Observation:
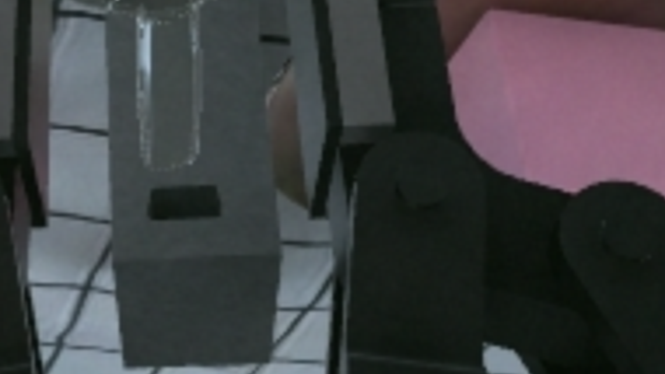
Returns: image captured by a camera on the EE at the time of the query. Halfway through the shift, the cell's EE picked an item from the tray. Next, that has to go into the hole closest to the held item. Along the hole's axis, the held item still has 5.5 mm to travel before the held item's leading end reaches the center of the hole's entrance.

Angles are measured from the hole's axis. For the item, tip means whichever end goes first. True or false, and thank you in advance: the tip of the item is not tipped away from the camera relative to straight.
False
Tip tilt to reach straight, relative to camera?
15° toward the camera.
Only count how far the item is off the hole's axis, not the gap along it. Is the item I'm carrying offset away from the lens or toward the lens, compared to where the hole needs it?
It's offset away from the lens.
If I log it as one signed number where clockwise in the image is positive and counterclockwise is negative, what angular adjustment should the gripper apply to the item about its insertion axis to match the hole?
8°
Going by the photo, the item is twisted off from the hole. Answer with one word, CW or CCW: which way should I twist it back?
CW
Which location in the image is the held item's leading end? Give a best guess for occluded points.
[169, 162]
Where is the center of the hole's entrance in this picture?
[184, 202]
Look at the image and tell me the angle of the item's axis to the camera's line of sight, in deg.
16 degrees
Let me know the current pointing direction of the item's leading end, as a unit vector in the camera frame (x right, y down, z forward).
[0.04, 0.32, 0.95]
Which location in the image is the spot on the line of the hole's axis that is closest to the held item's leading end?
[184, 188]
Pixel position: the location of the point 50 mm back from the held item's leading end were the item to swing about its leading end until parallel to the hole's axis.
[164, 5]
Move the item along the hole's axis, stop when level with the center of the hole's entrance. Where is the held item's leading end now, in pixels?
[170, 177]
